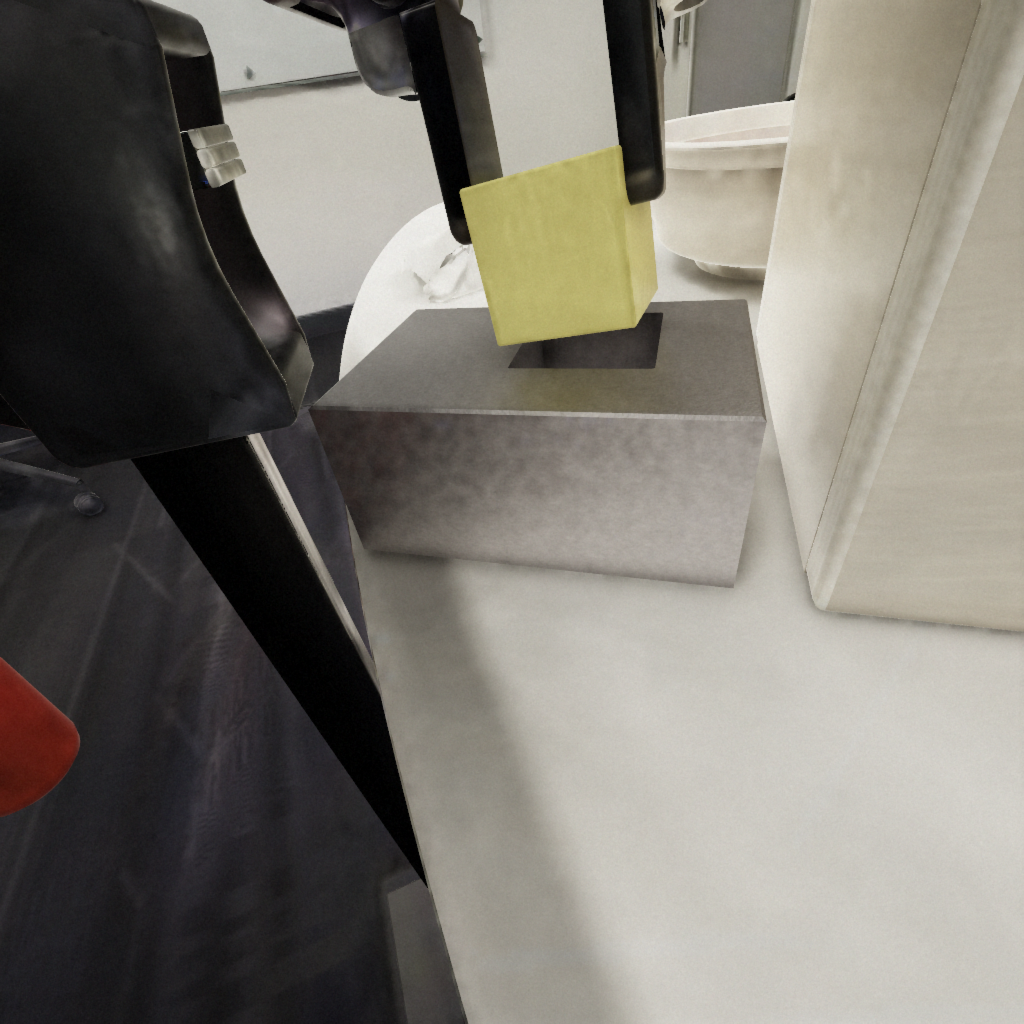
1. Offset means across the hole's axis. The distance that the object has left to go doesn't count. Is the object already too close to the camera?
Yes

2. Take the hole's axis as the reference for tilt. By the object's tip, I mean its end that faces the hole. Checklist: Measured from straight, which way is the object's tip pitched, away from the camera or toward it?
The tip is pitched 7° toward the camera.

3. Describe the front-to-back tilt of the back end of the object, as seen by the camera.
Leaning away from the camera

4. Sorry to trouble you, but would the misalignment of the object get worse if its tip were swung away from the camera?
No

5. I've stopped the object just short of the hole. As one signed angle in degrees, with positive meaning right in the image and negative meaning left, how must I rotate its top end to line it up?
7°

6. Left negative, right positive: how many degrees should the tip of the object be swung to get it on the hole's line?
-7°

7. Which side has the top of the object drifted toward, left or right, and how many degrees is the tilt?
Left, 7°

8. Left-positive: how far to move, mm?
-2 mm

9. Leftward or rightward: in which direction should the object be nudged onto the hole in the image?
Rightward

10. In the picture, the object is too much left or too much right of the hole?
Too much left
